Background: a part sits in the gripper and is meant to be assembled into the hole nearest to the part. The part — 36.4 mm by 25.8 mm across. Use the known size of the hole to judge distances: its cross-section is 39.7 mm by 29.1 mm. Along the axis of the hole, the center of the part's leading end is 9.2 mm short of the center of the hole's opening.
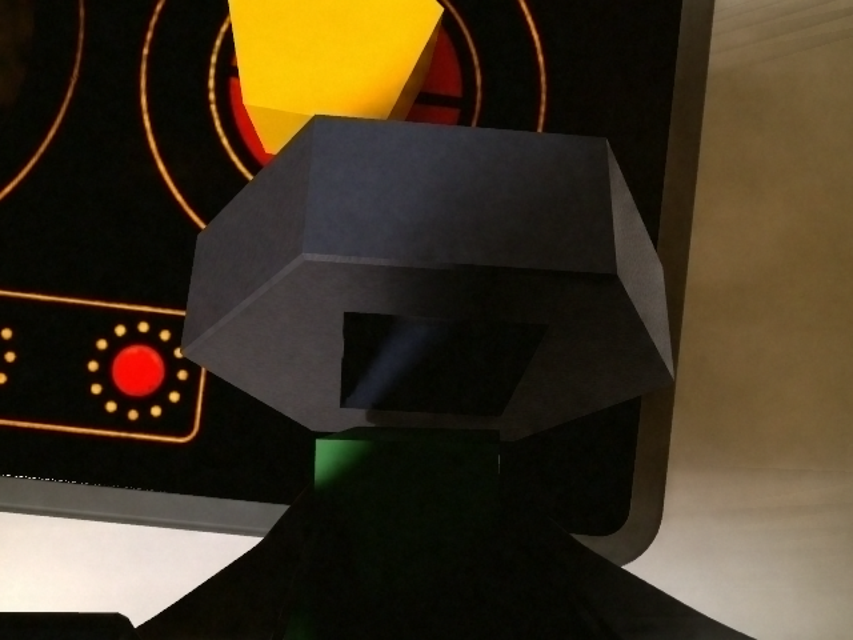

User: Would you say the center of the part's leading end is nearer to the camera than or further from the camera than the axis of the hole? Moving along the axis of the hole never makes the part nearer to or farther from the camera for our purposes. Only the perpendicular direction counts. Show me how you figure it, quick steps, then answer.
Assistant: Leading end at (418, 433), hole at (432, 371)
Gap along the axis ≈ 9.2 mm
Pushed straight in, it lands at (420, 380)
Its miss has a component of 9.4 px further from the camera
Scale that way ≈ 2.3 px/mm
Offset = 9.4 / 2.3 = 4.1 mm
Final answer: further
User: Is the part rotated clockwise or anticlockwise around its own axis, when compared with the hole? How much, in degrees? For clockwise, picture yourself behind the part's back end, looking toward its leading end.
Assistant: anticlockwise, 10 deg
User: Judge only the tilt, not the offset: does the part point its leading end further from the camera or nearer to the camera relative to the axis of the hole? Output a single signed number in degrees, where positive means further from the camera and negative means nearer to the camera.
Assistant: -22
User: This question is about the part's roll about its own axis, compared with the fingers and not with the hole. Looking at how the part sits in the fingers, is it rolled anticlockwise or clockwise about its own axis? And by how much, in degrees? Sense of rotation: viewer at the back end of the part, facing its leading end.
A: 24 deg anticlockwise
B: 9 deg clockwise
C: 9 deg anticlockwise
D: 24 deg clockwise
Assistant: C
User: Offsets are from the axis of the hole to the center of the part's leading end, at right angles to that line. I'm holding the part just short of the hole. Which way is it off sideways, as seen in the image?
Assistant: Left.
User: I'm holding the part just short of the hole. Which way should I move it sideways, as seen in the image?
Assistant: Right.
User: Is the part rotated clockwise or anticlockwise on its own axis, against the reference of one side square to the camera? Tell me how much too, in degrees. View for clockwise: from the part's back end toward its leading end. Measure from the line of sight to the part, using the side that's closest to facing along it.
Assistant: anticlockwise, 5 deg
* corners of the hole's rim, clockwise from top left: (343, 311), (549, 324), (500, 416), (339, 407)
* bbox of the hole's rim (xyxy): [339, 311, 549, 416]
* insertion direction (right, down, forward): [0.02, -0.90, 0.43]
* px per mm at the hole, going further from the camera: 2.4
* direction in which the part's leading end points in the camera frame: [0.02, -1.00, 0.07]
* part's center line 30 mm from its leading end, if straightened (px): (413, 631)
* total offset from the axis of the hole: 4.5 mm
